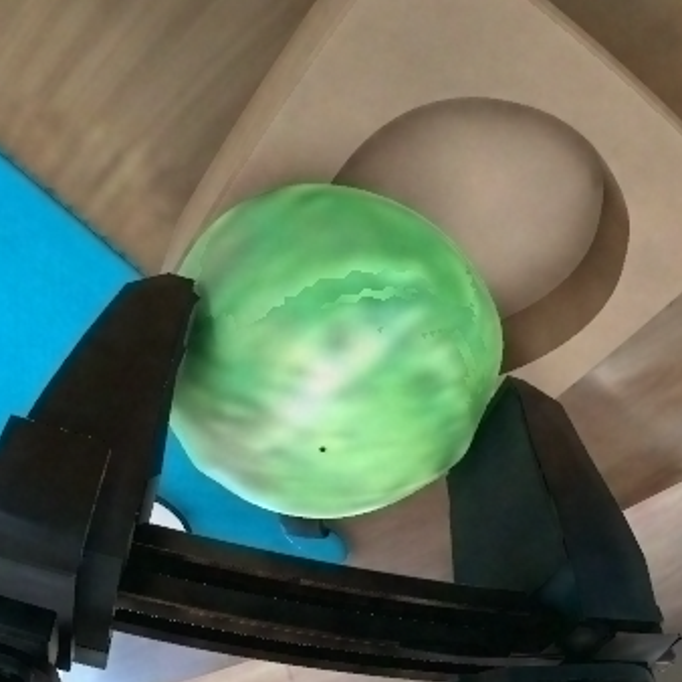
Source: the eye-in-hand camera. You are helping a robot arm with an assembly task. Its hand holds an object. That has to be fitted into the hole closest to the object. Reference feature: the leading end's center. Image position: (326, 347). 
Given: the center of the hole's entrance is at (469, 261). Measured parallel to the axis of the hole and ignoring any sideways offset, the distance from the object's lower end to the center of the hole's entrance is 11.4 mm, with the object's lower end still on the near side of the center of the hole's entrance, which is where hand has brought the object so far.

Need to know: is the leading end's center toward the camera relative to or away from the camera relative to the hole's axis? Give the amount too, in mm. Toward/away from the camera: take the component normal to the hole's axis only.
away, 7.6 mm
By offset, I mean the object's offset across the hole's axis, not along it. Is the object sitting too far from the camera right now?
Yes
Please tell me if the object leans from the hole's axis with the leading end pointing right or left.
left
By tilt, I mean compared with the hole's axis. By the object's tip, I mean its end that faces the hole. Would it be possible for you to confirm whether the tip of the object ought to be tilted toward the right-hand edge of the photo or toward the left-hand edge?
It ought to be tilted toward the right-hand edge.
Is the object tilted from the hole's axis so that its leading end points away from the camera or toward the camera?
away
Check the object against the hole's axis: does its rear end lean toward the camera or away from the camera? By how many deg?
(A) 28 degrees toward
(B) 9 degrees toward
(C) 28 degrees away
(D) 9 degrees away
B
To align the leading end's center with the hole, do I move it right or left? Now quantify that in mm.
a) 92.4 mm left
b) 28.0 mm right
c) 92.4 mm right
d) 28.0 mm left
b
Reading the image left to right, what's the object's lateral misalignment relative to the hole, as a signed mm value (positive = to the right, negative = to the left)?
-28.0 mm
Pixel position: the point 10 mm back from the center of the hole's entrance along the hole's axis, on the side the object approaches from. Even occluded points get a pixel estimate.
(477, 295)
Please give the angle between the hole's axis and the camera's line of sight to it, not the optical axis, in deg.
38 degrees
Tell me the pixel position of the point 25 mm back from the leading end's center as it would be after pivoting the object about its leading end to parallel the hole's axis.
(324, 458)
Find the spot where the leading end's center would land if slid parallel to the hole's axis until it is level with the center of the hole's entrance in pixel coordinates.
(327, 306)
